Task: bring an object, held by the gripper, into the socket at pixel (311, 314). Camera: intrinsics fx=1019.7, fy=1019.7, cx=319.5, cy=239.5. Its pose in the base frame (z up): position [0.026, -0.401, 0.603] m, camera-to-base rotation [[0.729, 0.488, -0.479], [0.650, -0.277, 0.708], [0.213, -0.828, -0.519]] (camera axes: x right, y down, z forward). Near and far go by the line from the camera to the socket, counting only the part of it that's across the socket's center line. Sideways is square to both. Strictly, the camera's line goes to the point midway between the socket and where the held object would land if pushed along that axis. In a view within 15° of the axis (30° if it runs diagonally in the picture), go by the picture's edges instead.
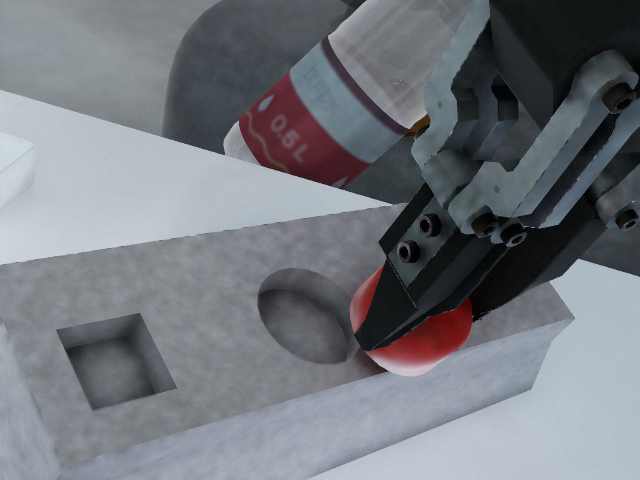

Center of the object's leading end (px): (396,326)
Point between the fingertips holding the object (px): (406,336)
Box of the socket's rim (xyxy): [257, 267, 363, 364]
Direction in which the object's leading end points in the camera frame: [-0.48, 0.51, 0.71]
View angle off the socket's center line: 45°
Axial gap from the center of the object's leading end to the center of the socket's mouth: 6.3 mm
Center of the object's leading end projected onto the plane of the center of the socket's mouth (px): (386,338)
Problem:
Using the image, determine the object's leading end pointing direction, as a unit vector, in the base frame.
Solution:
[-0.45, 0.05, -0.89]
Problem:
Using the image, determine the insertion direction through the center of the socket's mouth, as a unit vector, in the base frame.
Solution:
[-0.33, 0.02, -0.94]
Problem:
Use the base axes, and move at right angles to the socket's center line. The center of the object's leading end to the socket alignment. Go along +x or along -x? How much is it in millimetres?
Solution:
-x, 16.1 mm
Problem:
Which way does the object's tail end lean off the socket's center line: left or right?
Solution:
Right
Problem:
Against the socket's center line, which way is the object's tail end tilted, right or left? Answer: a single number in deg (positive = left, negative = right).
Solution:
-7
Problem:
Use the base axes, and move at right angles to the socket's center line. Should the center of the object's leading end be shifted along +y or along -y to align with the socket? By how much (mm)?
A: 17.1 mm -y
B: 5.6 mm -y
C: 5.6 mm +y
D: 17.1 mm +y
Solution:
A
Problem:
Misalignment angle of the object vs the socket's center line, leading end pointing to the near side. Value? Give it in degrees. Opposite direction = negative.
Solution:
-4
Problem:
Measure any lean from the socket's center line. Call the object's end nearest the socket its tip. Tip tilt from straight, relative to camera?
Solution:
4° away from the camera.
